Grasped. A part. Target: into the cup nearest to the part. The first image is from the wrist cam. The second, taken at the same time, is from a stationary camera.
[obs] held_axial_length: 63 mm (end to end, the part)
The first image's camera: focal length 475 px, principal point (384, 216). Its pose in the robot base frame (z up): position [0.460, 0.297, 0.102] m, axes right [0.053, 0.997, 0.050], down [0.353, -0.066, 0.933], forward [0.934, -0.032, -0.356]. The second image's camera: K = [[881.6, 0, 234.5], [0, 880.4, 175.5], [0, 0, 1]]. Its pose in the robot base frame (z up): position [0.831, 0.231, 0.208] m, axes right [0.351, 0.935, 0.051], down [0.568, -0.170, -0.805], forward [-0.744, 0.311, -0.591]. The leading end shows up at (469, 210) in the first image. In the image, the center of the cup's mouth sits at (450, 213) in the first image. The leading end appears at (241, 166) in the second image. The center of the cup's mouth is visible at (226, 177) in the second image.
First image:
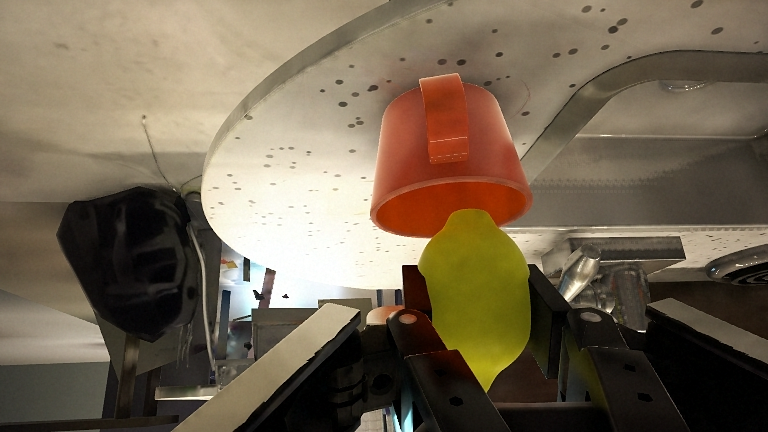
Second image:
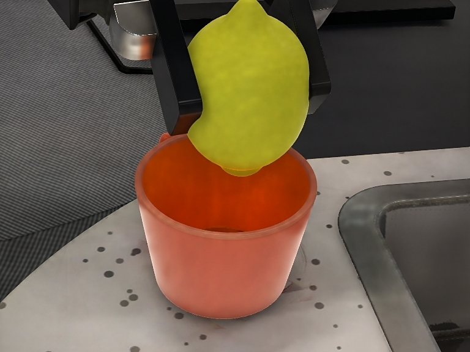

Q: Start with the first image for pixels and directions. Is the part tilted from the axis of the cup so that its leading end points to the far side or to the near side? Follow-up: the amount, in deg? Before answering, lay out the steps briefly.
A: If it were straight, the part would be seen about 69° from end-on
It's seen about 75° from end-on
Its tail end leans 75 - 69 = 6° to the far side, so its leading end points to the near side
Answer: 6° to the near side

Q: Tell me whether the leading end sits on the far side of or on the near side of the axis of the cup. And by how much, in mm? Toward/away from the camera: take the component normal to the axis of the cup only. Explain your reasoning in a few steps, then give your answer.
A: The first image: leading end at (469, 210), cup at (450, 213)
The second image: leading end at (241, 166), cup at (226, 177)
Let g be the gap along the axis, d the offset away from the first image's camera, and s the offset to the right in the first image
s ≈ 6.8 mm
In the first image it looks -0.6 mm out along the axis: 0.94 g + 0.35 d - 0.01 s = -0.6
In the second image it looks 3.6 mm out along the axis: 0.81 g - 0.51 d + 0.29 s = 3.6
Solving: g = 0.4 mm, d = -2.6 mm
Answer: 2.6 mm to the near side

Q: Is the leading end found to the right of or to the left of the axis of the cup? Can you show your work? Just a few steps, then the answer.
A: Leading end at (469, 210), cup at (450, 213)
Gap along the axis ≈ 0.4 mm
Pushed straight in, it lands at (469, 209)
Its miss has a component of 19.2 px right
Scale that way ≈ 2.83 px/mm
Offset = 19.2 / 2.83 = 6.8 mm
Answer: right

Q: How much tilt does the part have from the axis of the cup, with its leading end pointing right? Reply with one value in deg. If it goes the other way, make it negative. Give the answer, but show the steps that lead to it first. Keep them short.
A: Leading end at (469, 210)
50 mm back along its center line: (475, 357)
If it were straight, that would be at (487, 356)
The difference has a component of 11.7 px left
At about 3.16 px/mm, that's 11.7 / 3.16 = 3.7 mm
Its tail end leans asin(3.7 / 50) = 4° that way, so its leading end points right
Answer: 4

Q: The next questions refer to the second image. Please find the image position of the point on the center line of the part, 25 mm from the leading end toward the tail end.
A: (244, 106)

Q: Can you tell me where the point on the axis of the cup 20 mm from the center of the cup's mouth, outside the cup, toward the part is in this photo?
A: (229, 124)

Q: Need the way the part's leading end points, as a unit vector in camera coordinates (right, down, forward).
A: [-0.03, 0.73, 0.68]

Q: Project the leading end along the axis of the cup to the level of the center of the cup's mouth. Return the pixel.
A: (241, 167)
